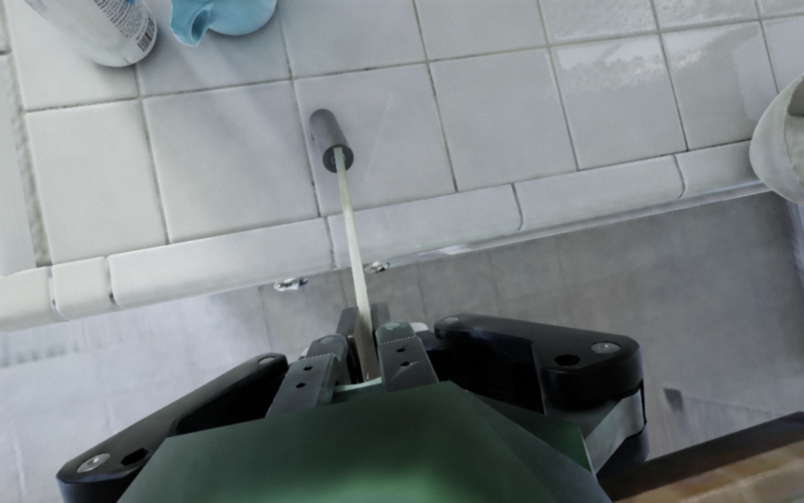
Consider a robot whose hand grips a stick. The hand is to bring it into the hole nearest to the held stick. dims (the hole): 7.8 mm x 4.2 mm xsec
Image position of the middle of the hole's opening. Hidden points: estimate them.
(338, 159)
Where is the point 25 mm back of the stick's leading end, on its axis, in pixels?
(341, 173)
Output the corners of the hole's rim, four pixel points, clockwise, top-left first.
(331, 158), (343, 154), (345, 159), (333, 163)
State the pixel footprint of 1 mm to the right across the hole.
1.6
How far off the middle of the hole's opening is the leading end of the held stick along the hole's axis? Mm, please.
4.5 mm
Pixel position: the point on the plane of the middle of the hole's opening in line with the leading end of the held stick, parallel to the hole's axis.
(336, 145)
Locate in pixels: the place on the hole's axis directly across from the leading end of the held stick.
(339, 162)
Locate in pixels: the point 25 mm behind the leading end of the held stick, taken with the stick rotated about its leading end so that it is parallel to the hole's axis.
(346, 167)
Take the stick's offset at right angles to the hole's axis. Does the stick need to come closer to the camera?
No.
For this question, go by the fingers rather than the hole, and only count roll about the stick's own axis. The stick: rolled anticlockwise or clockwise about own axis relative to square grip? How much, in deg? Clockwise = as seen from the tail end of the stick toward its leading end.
Can't tell exactly from this view: probably between 23.0° clockwise and 10.0° anticlockwise. A closer look or another angle would help.
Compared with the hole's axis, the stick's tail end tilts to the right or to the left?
left
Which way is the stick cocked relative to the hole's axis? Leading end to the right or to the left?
right
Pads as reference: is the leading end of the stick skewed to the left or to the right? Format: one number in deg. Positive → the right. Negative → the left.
-0.8
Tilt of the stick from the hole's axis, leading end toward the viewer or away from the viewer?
toward
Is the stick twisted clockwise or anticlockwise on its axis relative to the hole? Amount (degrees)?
Hard to tell from this view: somewhere between 16.0° clockwise and 18.0° anticlockwise. I'd look again from closer, or from another side.
